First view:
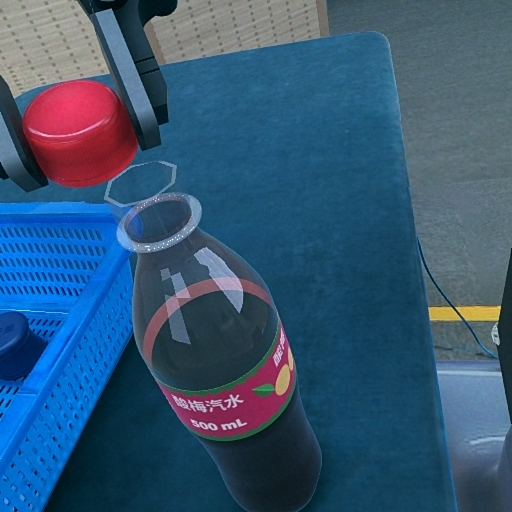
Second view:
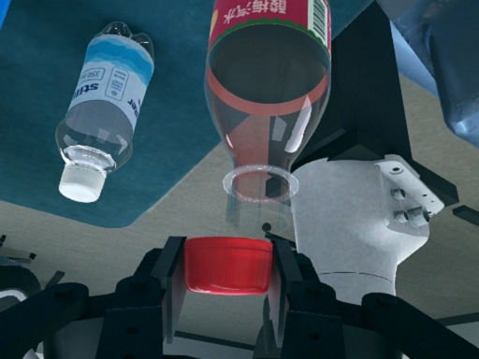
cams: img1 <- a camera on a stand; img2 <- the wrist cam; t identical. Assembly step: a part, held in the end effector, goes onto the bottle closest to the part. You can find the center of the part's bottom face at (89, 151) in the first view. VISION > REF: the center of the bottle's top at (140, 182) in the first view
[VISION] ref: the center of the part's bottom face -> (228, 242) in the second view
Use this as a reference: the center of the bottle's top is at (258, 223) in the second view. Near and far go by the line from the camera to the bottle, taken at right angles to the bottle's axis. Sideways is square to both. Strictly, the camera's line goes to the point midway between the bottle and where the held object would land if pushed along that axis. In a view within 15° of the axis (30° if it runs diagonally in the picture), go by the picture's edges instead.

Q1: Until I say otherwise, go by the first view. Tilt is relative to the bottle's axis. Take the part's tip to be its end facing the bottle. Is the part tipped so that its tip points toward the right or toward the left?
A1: Its tip points toward the left.
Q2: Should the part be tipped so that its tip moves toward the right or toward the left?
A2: Its tip should move toward the right.
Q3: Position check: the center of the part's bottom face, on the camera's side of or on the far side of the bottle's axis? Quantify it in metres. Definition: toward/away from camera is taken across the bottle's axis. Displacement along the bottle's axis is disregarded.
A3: 0.0091 m to the far side
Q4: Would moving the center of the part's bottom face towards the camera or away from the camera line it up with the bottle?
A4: towards
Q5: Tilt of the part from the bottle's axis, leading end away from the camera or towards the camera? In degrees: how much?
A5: 15 deg away
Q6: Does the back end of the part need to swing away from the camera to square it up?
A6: Yes
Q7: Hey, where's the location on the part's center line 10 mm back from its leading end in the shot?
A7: (78, 127)
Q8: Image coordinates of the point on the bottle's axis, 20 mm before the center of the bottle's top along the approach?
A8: (116, 129)
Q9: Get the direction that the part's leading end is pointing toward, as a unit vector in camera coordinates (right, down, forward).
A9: [0.07, 0.55, 0.83]
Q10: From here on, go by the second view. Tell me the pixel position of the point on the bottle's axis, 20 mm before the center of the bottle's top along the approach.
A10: (255, 271)
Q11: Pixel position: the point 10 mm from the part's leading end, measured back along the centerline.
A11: (227, 270)
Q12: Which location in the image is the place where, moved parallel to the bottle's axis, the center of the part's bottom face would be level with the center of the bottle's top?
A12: (231, 211)
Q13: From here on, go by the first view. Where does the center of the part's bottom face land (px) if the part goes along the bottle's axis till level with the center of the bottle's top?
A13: (106, 182)
